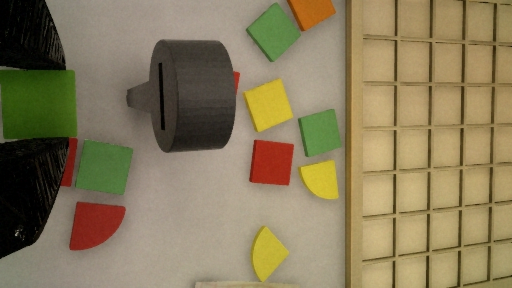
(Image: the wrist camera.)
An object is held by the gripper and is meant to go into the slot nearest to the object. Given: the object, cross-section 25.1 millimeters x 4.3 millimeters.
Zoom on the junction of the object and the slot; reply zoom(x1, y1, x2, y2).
zoom(0, 18, 270, 288)
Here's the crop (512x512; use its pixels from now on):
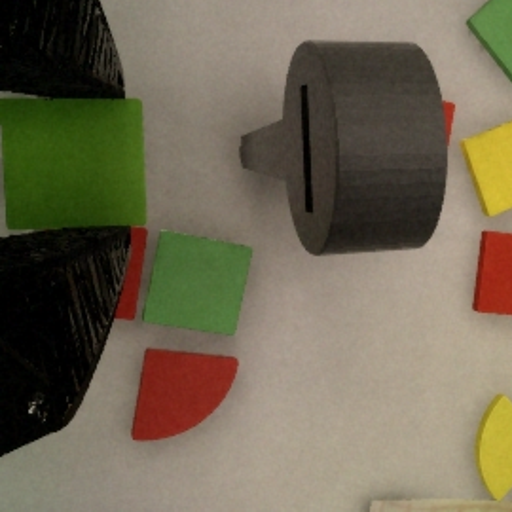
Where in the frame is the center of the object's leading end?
[144, 162]
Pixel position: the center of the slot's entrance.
[306, 149]
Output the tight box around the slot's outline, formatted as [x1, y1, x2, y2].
[300, 84, 312, 213]
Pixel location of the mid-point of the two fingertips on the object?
[105, 163]
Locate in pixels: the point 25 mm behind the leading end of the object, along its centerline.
[6, 164]
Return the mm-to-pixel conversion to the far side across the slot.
1.2
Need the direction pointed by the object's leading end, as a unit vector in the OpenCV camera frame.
[0.95, -0.04, 0.29]
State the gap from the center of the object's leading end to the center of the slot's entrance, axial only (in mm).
32.4 mm
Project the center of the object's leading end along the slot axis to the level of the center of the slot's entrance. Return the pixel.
[305, 157]
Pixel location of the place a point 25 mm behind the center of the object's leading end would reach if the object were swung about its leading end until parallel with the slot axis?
[5, 166]
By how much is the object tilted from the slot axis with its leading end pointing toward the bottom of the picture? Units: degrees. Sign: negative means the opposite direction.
1
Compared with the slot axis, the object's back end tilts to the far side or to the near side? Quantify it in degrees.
Far side, 7°
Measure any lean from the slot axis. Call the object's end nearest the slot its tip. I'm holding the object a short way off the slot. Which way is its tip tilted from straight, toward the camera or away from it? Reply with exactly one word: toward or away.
toward
